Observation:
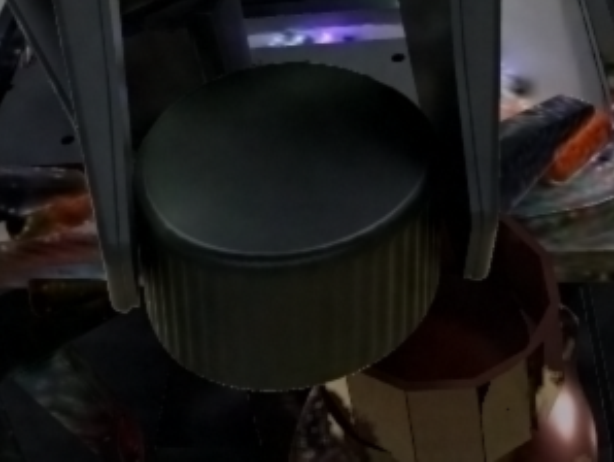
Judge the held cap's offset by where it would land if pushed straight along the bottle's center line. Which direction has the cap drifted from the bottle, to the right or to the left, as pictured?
It has drifted to the left.

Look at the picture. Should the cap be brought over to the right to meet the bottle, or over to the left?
right

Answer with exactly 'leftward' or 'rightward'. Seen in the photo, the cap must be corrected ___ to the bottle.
rightward

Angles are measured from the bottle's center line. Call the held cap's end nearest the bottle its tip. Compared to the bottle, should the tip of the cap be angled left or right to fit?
Right.

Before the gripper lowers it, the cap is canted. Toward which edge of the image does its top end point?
Right

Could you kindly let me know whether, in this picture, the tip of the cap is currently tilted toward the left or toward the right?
The tip is tilted toward the left.

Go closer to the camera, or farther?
Farther.

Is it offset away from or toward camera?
Toward

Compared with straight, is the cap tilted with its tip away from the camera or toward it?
It's tilted with its tip toward the camera.

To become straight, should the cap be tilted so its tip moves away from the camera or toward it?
It should be tilted so its tip moves away from the camera.
